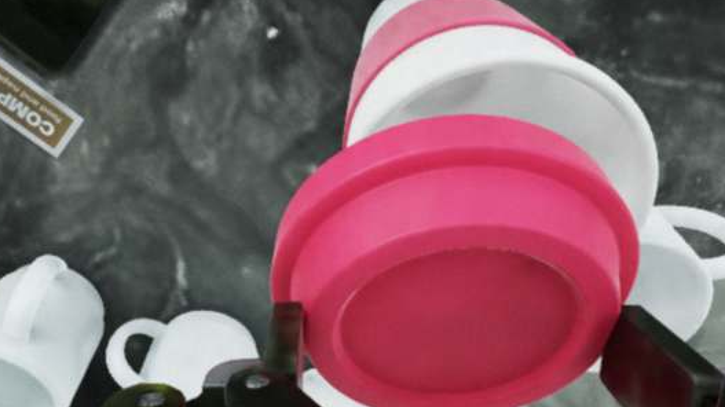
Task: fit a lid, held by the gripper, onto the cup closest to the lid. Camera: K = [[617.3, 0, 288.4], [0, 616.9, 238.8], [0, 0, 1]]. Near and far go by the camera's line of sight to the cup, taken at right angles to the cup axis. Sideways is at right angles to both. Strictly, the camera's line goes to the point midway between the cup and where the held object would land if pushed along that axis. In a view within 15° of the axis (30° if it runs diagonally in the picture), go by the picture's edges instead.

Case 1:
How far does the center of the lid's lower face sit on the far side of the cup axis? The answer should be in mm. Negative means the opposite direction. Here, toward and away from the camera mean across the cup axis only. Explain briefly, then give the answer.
Leading end at (440,256), cup at (491,208)
Gap along the axis ≈ 10.6 mm
Pushed straight on, it lands at (436,236)
Its miss has a component of 11.8 px away from the camera
Scale that way ≈ 2.85 px/mm
Offset = 11.8 / 2.85 = 4.1 mm
So: 4.1
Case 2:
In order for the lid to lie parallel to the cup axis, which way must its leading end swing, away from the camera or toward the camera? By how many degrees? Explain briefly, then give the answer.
If it were straight, the lid would be seen about 36° from end-on
It's seen about 45° from end-on
Its tail end leans 45 - 36 = 9° away from the camera, so its leading end points toward the camera
So: 9° away
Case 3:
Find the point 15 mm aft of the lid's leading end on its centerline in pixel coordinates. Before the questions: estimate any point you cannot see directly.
(448,296)
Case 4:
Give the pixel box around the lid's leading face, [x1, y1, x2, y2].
[275, 112, 617, 357]
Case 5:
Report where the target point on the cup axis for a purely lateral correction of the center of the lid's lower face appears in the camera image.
(498,228)
